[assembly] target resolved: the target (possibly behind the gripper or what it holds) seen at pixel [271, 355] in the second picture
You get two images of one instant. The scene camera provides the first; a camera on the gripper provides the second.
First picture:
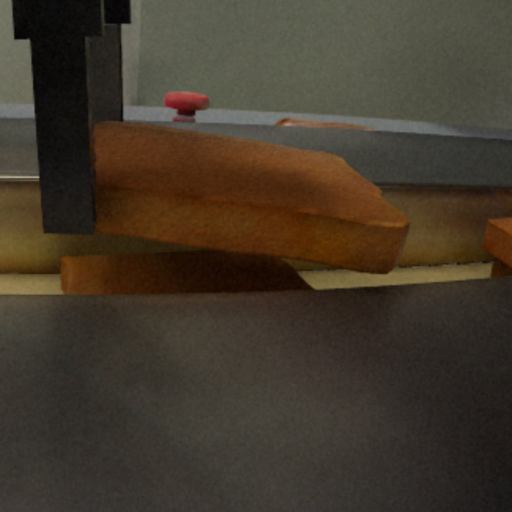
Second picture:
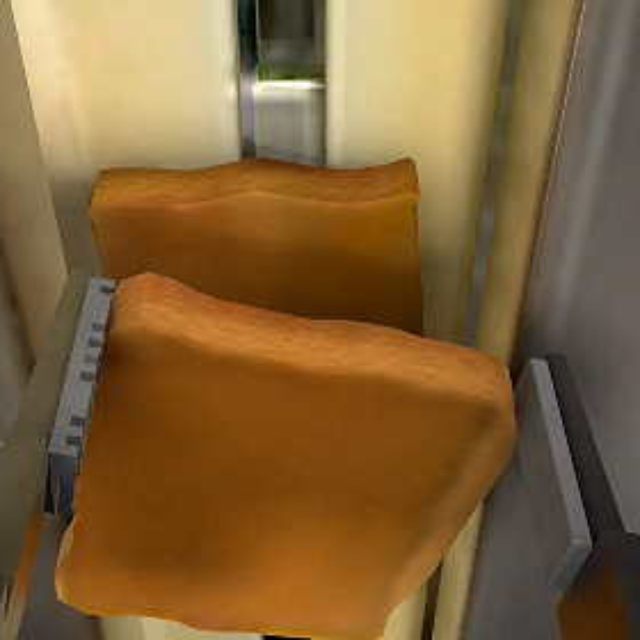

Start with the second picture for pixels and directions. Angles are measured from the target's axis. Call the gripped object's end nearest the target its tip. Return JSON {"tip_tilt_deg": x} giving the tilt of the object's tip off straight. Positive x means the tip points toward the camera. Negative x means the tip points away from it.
{"tip_tilt_deg": 3}

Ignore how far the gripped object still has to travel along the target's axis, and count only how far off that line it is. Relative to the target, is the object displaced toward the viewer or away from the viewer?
Away from the viewer

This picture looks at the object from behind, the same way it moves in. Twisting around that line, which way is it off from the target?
Clockwise.

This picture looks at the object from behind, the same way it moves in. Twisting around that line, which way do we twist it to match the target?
Counterclockwise.

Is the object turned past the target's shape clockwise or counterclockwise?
clockwise
